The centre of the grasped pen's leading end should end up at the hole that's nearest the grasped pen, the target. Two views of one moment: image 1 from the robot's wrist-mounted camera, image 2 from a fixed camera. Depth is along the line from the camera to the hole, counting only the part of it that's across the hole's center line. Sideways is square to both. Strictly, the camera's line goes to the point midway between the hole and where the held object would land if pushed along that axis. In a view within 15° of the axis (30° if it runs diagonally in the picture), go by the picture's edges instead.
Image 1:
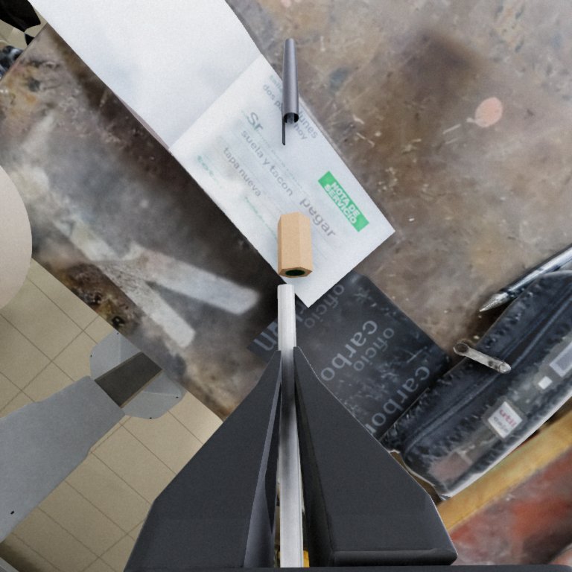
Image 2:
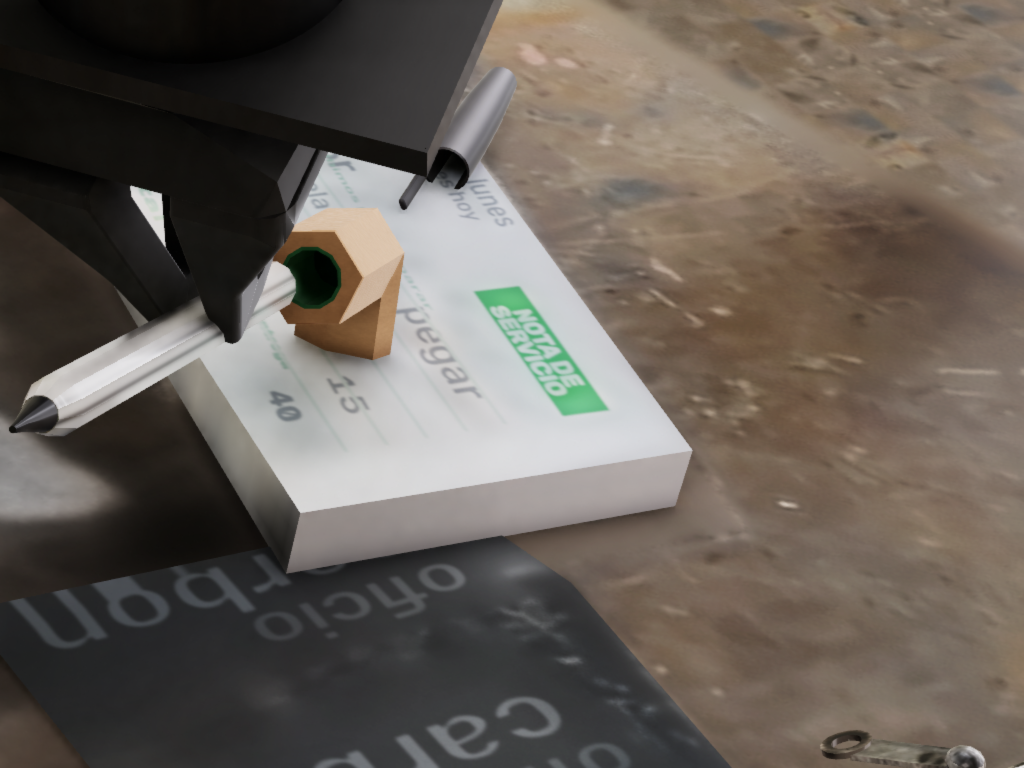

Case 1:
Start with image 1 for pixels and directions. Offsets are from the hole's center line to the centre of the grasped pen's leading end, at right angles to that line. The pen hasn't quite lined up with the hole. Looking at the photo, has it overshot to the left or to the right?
It has overshot to the left.
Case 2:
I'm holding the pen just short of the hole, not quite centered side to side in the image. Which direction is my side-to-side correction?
Rightward.
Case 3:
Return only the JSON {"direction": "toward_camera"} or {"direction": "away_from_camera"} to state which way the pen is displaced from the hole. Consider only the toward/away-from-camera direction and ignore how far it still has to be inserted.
{"direction": "away_from_camera"}
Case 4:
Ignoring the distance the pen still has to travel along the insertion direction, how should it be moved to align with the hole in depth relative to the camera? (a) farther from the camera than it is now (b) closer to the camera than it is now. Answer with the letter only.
b
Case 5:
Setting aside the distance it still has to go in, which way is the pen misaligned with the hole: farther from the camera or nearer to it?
Farther
